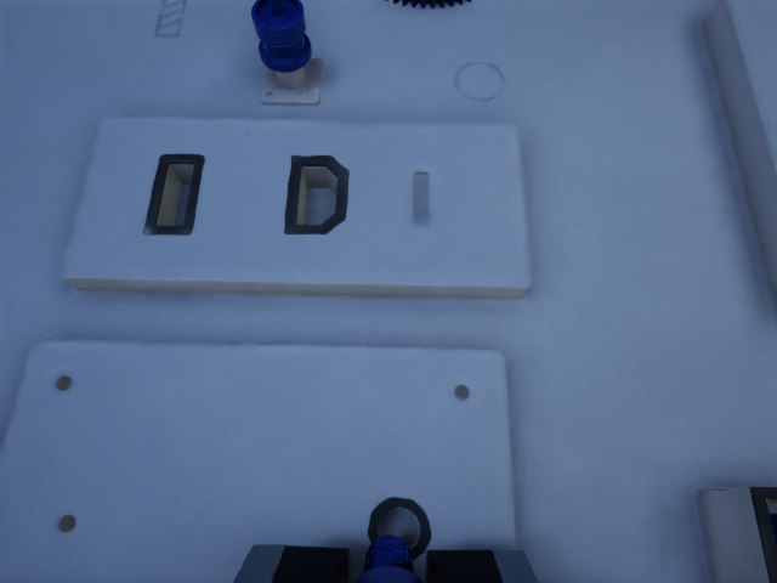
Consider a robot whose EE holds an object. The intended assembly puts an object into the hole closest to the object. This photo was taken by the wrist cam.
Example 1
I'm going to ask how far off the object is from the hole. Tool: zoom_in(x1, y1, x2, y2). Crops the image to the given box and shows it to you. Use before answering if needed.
zoom_in(310, 453, 440, 583)
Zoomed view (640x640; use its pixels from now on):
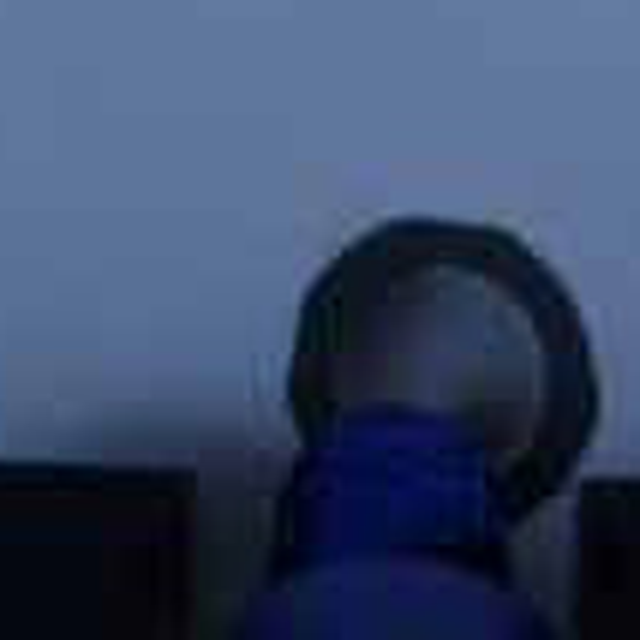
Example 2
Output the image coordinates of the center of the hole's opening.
[441, 378]
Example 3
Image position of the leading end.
[391, 514]
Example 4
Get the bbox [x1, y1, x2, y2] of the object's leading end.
[276, 395, 506, 635]
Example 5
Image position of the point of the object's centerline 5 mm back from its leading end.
[387, 570]
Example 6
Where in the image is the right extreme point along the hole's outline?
[547, 378]
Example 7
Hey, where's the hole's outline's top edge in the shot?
[440, 265]
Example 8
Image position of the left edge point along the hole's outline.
[335, 378]
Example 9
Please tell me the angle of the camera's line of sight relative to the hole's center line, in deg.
2°
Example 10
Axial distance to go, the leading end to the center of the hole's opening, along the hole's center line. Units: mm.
Hard to tell from nearly end-on: about 7 to 20 mm. A look from the side would settle it.
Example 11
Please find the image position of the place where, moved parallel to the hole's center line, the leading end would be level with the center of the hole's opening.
[390, 491]
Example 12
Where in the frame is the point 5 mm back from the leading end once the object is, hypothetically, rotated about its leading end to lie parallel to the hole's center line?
[391, 524]
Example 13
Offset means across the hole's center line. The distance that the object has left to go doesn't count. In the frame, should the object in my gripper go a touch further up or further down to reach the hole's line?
up
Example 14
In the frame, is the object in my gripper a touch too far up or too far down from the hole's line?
down
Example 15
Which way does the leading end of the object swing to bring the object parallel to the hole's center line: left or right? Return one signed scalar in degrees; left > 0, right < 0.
+2
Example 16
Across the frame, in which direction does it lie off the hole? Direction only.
left
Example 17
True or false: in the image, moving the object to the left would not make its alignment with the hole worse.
False
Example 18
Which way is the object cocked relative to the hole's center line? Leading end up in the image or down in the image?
up
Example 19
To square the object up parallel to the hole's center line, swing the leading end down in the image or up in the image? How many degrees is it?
down, 17°
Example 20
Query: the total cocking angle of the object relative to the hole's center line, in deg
17°
